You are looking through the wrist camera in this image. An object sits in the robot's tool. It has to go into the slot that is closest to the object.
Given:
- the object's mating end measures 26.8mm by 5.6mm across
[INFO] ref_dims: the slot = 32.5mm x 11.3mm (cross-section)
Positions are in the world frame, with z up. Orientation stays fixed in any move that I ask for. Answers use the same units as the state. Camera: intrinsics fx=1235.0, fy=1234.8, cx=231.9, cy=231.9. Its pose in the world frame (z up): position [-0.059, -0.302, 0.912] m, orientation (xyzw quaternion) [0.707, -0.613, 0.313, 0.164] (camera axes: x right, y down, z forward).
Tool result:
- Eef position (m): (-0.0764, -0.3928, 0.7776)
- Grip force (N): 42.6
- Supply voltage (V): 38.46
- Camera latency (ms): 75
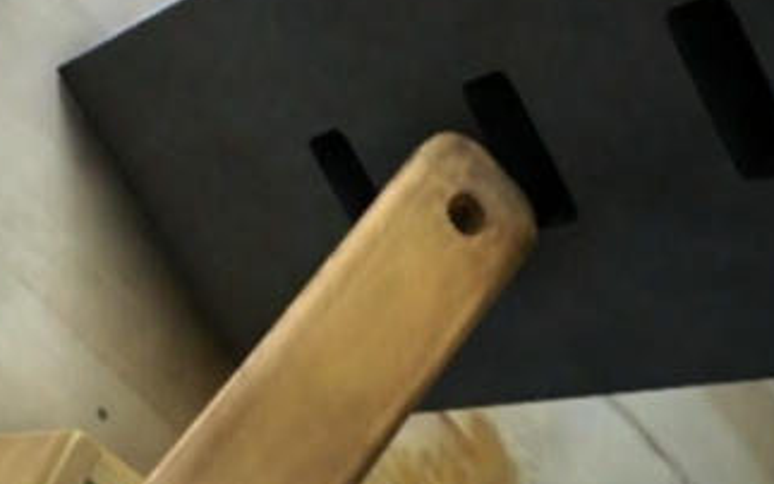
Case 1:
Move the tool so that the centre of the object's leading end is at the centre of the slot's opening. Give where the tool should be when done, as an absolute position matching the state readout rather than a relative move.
(-0.0704, -0.4000, 0.7783)
